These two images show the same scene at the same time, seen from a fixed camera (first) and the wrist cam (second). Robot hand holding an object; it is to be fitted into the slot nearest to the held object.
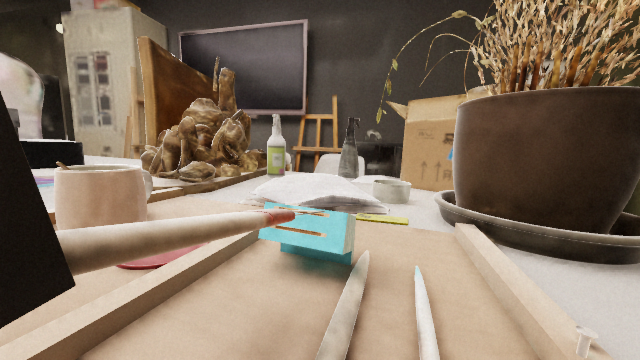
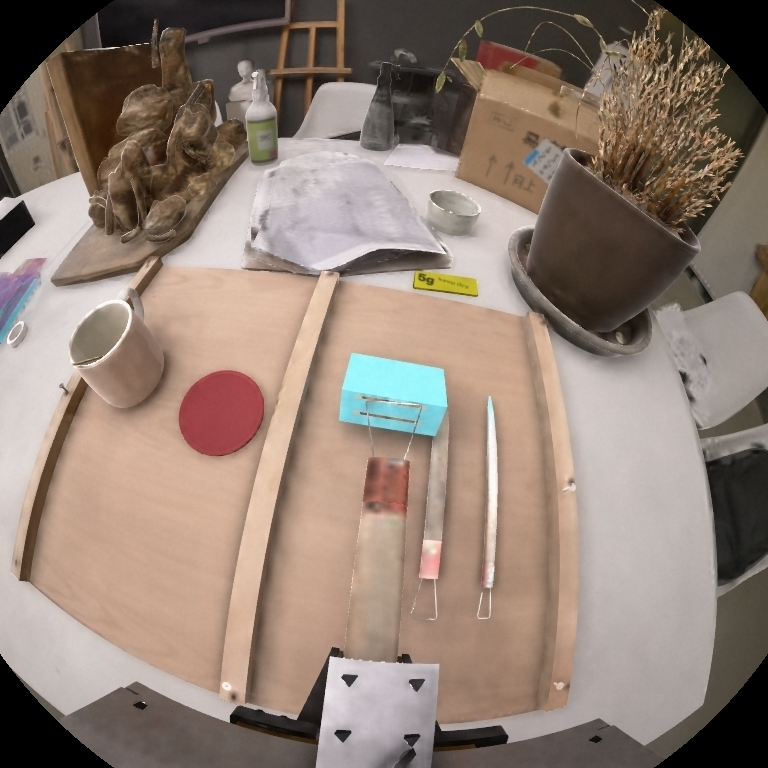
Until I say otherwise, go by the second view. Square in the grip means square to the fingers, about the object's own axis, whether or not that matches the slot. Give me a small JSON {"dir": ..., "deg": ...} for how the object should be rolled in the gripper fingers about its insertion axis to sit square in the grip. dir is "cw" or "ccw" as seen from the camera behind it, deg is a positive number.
{"dir": "cw", "deg": 2}
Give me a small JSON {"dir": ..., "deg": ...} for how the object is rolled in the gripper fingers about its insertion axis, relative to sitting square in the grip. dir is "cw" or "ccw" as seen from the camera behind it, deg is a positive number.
{"dir": "ccw", "deg": 2}
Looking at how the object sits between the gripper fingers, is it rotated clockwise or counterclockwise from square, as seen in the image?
Counterclockwise
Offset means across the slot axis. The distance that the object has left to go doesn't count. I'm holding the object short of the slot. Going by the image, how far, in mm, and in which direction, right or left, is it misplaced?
2.3 mm, right
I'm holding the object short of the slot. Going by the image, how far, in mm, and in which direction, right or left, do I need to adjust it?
2.3 mm, left
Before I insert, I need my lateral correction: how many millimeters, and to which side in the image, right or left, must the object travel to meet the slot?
2.3 mm, left
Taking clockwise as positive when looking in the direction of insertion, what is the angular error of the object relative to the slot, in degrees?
-7°
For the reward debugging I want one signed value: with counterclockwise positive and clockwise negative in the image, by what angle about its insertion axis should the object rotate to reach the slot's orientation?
-7°
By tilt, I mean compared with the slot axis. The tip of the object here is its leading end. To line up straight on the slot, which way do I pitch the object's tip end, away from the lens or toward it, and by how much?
Away from the lens, 9°
